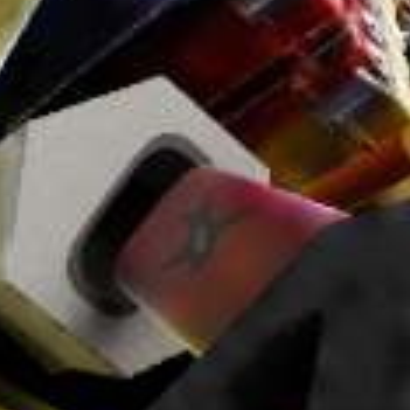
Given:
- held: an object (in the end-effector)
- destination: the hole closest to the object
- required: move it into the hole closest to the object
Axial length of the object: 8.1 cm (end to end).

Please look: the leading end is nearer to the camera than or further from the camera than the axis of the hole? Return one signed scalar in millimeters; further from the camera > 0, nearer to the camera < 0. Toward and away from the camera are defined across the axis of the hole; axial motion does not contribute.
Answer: 1.5
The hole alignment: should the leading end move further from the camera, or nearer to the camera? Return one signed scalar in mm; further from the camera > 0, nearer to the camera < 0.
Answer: -1.5
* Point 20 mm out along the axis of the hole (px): (197, 211)
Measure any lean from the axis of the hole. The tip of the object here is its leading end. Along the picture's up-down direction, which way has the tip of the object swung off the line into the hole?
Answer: Upward
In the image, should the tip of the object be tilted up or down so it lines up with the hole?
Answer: down
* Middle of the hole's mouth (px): (145, 223)
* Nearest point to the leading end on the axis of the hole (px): (159, 220)
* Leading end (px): (171, 230)
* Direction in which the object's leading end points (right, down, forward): [-0.35, -0.14, 0.93]
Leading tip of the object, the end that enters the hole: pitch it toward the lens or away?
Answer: Toward the lens
